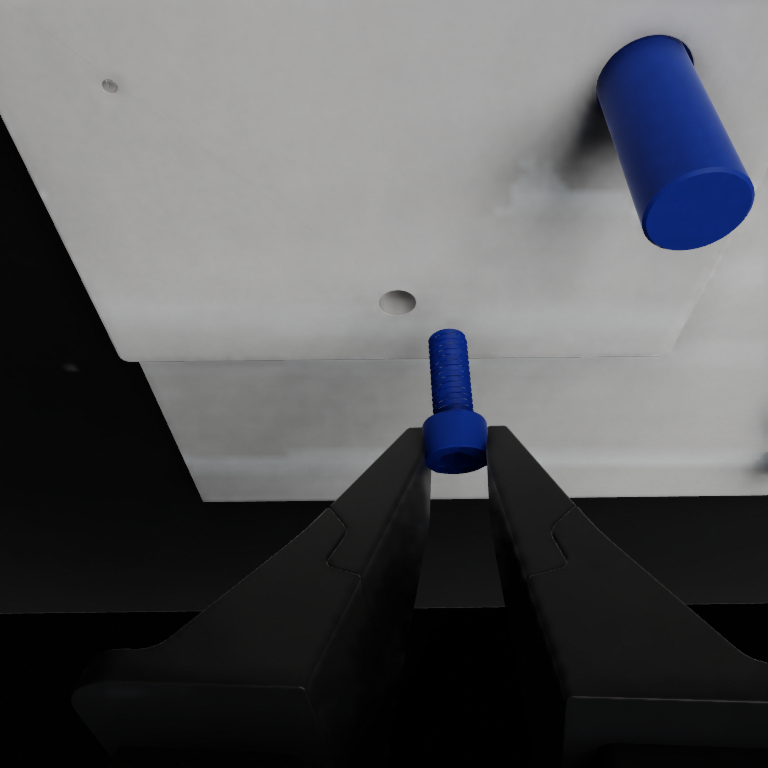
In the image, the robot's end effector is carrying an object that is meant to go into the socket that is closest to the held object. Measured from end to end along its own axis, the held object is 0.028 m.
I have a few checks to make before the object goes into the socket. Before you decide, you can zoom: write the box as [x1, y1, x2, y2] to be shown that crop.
[240, 70, 690, 520]
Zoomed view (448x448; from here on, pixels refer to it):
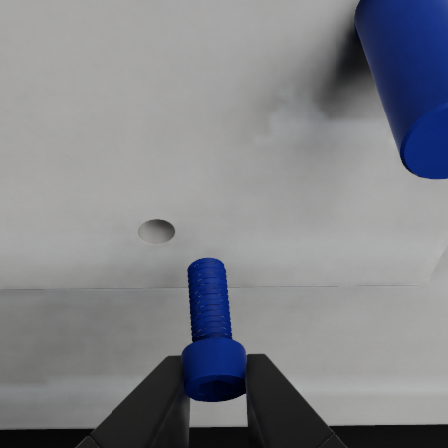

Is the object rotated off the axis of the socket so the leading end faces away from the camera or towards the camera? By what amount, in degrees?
towards, 4.5 degrees

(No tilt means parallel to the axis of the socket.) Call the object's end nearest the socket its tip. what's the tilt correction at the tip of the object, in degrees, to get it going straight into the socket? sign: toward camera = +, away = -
-4.5°

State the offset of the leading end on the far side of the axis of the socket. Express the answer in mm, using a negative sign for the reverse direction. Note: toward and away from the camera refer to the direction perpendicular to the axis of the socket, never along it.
-13.6

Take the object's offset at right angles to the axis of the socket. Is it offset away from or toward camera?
Toward
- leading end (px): [206, 268]
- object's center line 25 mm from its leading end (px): [215, 374]
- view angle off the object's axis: 55.3 degrees
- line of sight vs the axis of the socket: 47.6 degrees
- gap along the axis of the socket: 23.7 mm
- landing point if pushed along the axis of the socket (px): [199, 189]
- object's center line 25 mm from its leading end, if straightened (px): [215, 369]
